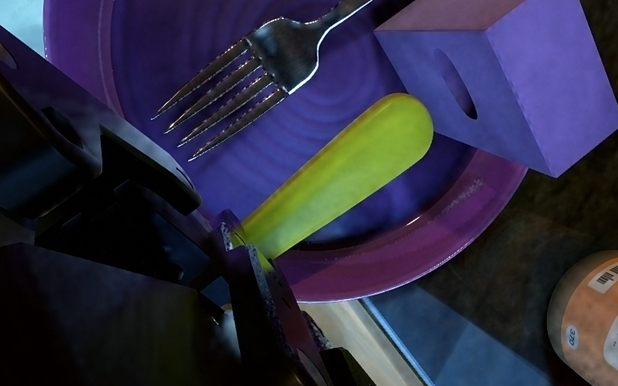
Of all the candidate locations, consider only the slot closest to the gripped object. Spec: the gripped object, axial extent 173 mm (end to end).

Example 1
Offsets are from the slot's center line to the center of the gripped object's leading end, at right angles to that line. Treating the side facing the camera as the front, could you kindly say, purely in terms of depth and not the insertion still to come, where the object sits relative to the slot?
In front of it
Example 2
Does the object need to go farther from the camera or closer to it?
Farther from the camera, by 5.3 mm.
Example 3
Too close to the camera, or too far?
Too close.
